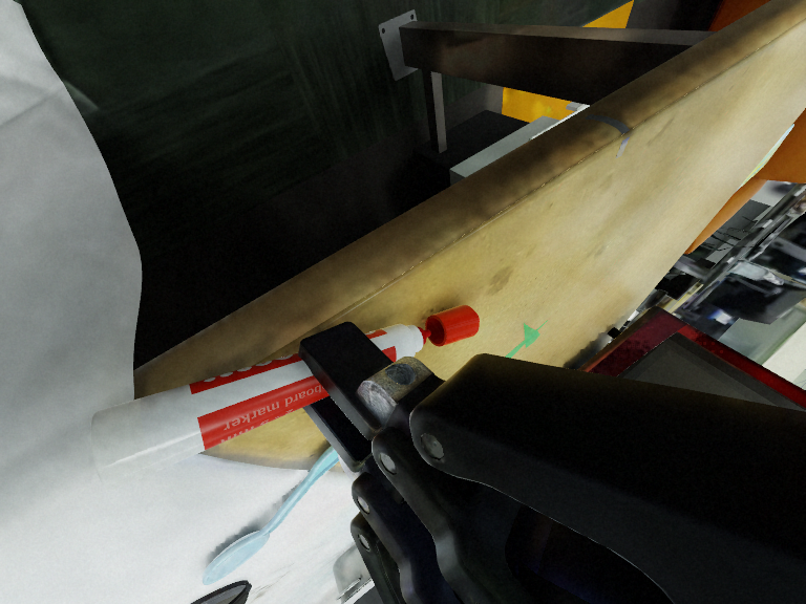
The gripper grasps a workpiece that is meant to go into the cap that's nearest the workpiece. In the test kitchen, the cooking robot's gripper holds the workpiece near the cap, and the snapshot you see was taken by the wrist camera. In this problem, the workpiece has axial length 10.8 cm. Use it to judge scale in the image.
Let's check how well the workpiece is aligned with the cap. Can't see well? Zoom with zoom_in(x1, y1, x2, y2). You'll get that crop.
zoom_in(380, 270, 500, 390)
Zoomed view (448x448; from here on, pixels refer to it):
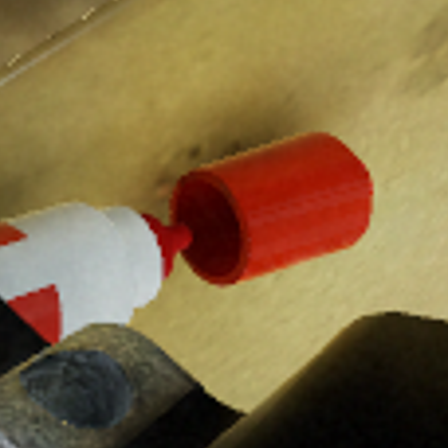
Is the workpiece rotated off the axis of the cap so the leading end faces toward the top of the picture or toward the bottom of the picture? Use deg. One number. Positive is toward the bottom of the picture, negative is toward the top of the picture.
-1
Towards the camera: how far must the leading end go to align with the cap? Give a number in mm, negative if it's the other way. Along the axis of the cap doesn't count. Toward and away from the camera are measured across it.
-4.2
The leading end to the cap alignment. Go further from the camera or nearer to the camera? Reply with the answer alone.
further
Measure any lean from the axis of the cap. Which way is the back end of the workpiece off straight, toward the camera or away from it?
Toward the camera, by 7°.
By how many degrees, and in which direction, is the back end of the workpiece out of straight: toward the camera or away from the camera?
7°, toward the camera
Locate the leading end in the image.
[182, 235]
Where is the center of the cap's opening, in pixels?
[207, 228]
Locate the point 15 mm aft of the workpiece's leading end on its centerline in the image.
[95, 266]
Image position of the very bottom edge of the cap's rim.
[223, 276]
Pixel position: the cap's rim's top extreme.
[190, 181]
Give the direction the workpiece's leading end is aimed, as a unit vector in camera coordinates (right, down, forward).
[0.75, -0.18, 0.64]
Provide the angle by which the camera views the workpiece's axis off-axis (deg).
47
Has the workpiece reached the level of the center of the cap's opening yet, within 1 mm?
no
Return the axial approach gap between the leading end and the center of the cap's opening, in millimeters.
7.3
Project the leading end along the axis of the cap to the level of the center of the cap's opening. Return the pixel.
[225, 221]
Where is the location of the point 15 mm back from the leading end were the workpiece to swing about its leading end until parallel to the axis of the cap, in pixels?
[86, 266]
